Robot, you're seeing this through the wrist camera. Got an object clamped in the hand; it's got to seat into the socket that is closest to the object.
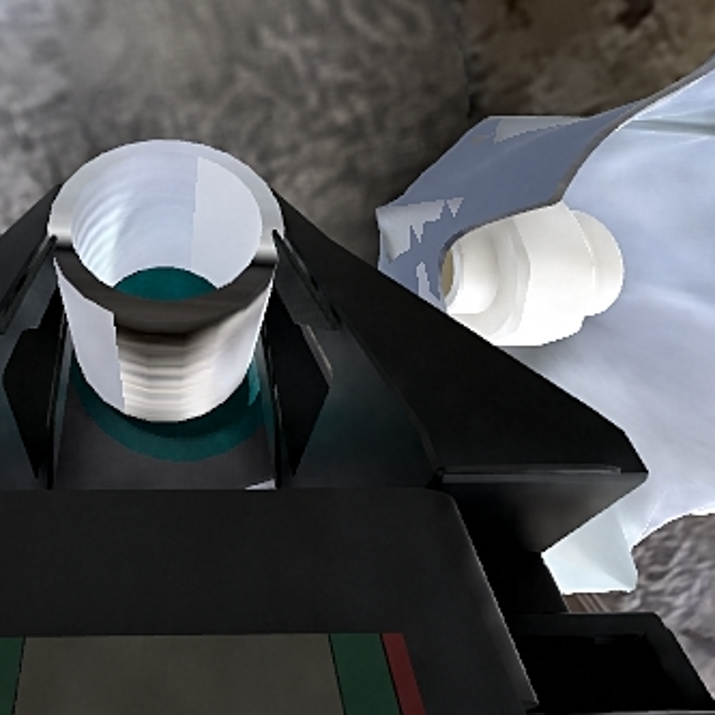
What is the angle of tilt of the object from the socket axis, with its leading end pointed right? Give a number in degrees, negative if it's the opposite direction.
+3
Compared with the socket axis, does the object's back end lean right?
No
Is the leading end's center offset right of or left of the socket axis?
Left
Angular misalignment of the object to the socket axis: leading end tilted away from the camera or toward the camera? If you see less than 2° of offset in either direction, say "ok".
ok
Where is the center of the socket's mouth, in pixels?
[176, 340]
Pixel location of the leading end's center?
[164, 327]
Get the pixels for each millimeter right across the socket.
3.9
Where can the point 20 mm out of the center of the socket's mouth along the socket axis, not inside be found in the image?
[183, 299]
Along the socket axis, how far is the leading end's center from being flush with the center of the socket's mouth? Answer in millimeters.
6.6 mm
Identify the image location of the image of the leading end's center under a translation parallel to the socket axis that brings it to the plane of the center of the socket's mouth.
[162, 340]
